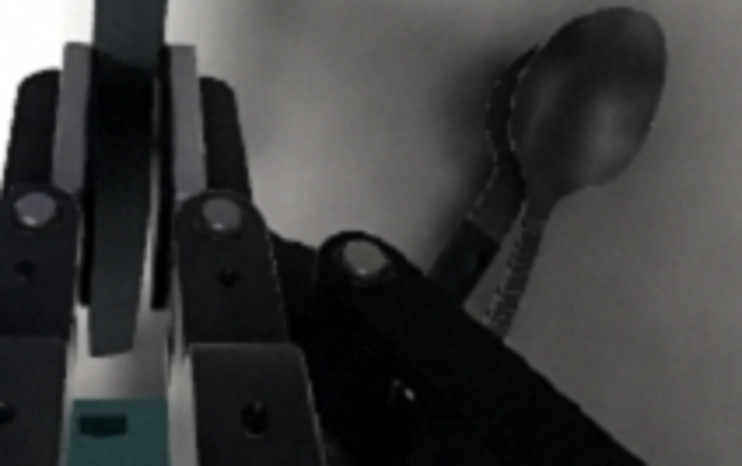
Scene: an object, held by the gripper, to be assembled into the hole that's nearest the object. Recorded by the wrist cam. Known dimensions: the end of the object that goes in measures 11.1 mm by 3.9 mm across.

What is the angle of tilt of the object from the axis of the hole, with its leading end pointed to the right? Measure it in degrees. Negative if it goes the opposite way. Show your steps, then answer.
Leading end at [110, 351]
50 mm back along its center line: [121, 185]
If it were straight, that would be at [119, 192]
The difference has a component of 2.0 px to the right
At about 5.16 px/mm, that's 2.0 / 5.16 = 0.4 mm
Its rear end leans asin(0.4 / 50) = 0° that way
Final answer: 0
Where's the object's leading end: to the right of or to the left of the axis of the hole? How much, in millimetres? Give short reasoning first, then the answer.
Leading end at [110, 351], hole at [103, 425]
Gap along the axis ≈ 29.6 mm
Pushed straight in, it lands at [105, 429]
Its miss has a component of 3.0 px to the right
Scale that way ≈ 4.3 px/mm
Offset = 3.0 / 4.3 = 0.7 mm
Final answer: right, 0.7 mm
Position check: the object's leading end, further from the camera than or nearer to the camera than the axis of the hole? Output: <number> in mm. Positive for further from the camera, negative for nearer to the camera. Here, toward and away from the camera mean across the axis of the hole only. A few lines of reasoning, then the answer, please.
Leading end at [110, 351], hole at [103, 425]
Gap along the axis ≈ 29.6 mm
Pushed straight in, it lands at [105, 429]
Its miss has a component of 3.4 px nearer to the camera
Scale that way ≈ 4.81 px/mm
Offset = 3.4 / 4.81 = 0.7 mm
Final answer: -0.7
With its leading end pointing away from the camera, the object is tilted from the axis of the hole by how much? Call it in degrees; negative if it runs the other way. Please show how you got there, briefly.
If it were straight, the object would be seen about 31° from end-on
It's seen about 32° from end-on
Its rear end leans 32 - 31 = 1° further from the camera, so its leading end points nearer to the camera
Final answer: -1
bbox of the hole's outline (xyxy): [77, 415, 128, 436]
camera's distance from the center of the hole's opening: 25.5 cm
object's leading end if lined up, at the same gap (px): [107, 347]
